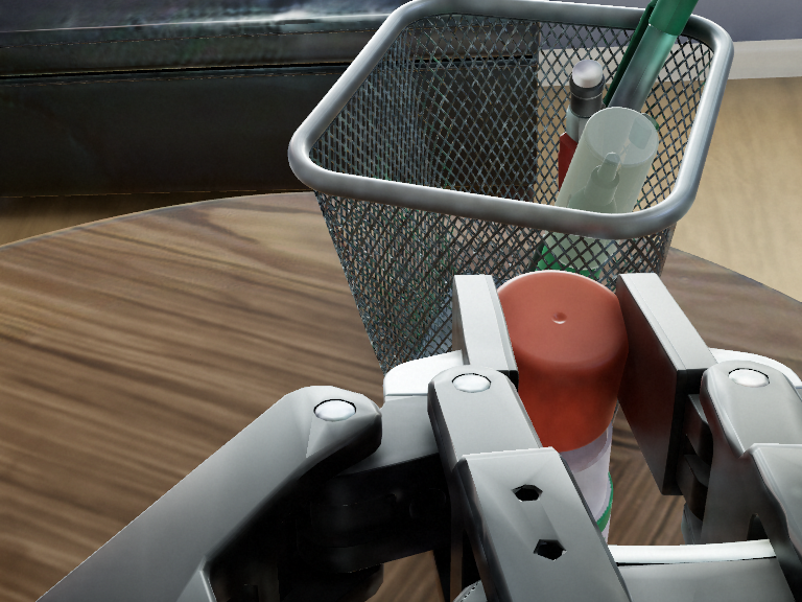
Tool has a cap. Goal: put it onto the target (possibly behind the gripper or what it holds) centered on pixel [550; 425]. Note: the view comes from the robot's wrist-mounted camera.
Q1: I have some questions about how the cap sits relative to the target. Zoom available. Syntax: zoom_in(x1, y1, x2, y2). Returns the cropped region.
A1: zoom_in(450, 250, 730, 530)
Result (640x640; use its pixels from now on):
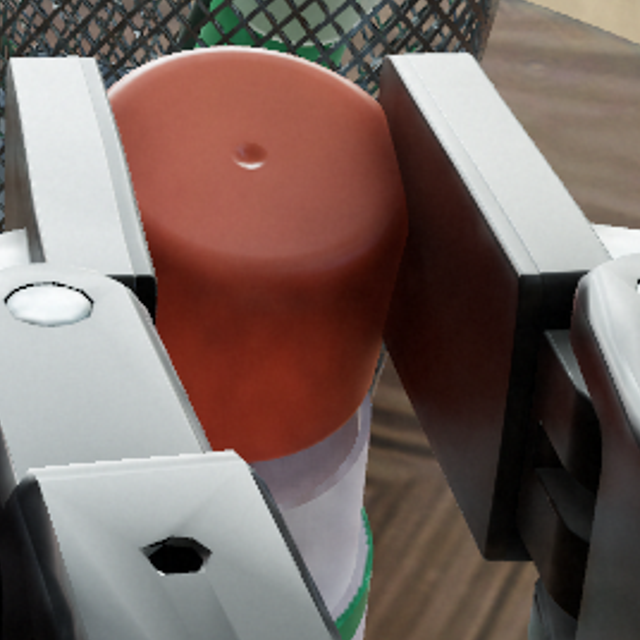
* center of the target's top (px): (228, 402)
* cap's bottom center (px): (215, 334)
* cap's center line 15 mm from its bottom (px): (238, 212)
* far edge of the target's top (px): (232, 296)
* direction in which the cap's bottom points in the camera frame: [-0.01, 0.70, 0.71]
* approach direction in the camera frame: [0.08, 0.72, 0.69]
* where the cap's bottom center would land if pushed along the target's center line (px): (214, 374)
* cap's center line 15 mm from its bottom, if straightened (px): (219, 209)
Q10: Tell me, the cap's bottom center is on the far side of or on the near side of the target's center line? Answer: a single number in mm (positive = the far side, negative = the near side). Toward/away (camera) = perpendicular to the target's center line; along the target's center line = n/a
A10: +3
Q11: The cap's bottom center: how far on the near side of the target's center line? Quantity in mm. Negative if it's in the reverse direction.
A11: -3
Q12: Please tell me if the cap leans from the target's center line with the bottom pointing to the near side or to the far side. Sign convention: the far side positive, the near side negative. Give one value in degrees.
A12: +1
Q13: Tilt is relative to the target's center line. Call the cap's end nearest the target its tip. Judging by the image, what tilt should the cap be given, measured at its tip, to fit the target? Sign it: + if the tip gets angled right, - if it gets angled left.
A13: 6°
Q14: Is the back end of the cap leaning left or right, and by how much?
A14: Right, 6°
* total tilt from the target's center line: 6 degrees
